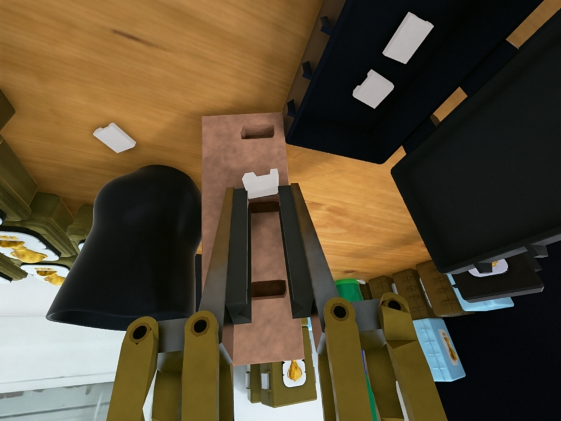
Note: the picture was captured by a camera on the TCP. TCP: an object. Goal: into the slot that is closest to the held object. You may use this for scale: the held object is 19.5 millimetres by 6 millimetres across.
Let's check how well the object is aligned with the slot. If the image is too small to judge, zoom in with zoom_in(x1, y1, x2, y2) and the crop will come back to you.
zoom_in(220, 150, 320, 250)
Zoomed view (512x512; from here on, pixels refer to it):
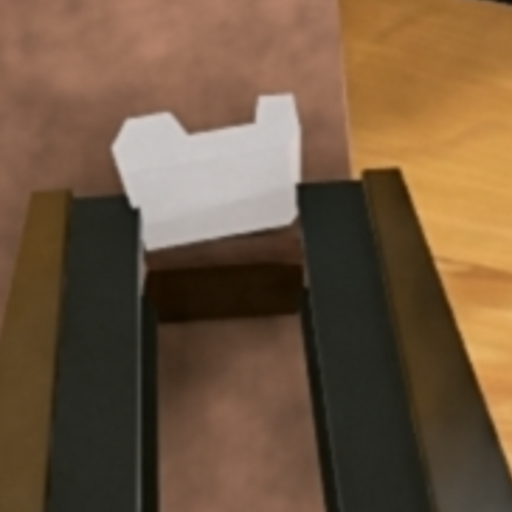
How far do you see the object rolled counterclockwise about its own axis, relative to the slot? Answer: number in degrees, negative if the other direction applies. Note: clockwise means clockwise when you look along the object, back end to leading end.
7
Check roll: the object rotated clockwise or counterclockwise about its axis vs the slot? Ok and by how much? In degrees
7° counterclockwise
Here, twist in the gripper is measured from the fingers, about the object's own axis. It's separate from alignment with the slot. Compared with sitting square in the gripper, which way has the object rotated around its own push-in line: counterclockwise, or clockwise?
It has rotated counterclockwise, by 6 degrees.
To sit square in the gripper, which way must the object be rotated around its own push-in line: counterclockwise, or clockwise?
It must be rotated clockwise, by 6 degrees.
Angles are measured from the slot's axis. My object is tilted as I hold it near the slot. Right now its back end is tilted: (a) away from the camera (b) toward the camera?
a
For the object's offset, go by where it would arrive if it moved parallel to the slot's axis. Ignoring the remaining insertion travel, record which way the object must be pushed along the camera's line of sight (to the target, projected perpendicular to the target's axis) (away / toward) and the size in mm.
Toward, 5.3 mm
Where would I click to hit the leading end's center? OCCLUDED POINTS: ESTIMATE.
(218, 213)
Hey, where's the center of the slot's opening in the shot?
(213, 279)
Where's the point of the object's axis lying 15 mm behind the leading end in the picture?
(209, 161)
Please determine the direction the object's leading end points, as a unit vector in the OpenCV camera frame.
[-0.01, 0.31, 0.95]
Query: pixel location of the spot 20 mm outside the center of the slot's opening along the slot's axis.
(203, 235)
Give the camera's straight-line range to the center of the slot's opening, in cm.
15.4 cm
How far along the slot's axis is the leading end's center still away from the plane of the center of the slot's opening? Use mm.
Hard to tell when looking along the axis: roughly 8 to 24 mm. A side view would settle it.
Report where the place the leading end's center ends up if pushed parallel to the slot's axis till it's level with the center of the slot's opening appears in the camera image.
(222, 237)
